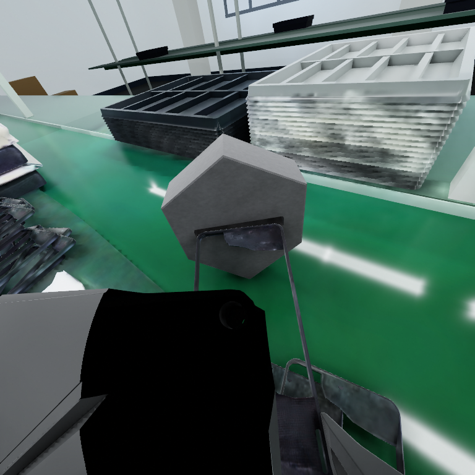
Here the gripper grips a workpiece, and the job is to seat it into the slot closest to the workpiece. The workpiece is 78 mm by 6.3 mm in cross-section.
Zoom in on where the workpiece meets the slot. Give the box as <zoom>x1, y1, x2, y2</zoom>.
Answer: <zoom>160, 170, 310, 320</zoom>
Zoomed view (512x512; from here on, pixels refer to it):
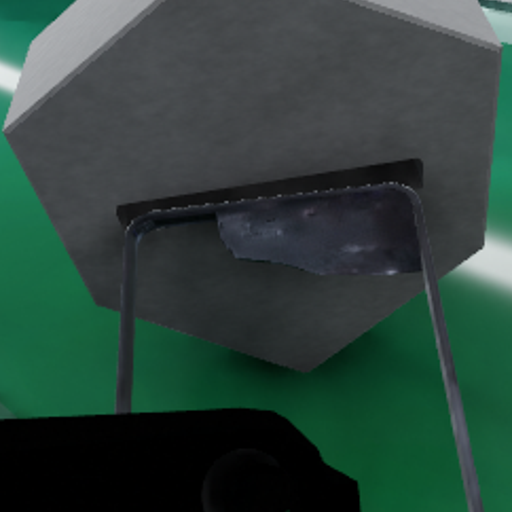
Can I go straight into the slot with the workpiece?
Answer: No. Swing the workpiece's tail end 13° towards the camera, pivoting on its leading end. Then guide it straight in.
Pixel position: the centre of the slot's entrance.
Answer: (268, 197)
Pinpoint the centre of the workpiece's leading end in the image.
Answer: (269, 201)
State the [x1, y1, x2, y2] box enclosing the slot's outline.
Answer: [112, 157, 423, 234]
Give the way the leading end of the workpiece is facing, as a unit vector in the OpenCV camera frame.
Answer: [-0.06, -0.85, 0.52]
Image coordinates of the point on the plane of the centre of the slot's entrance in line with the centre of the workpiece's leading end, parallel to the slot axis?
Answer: (269, 197)
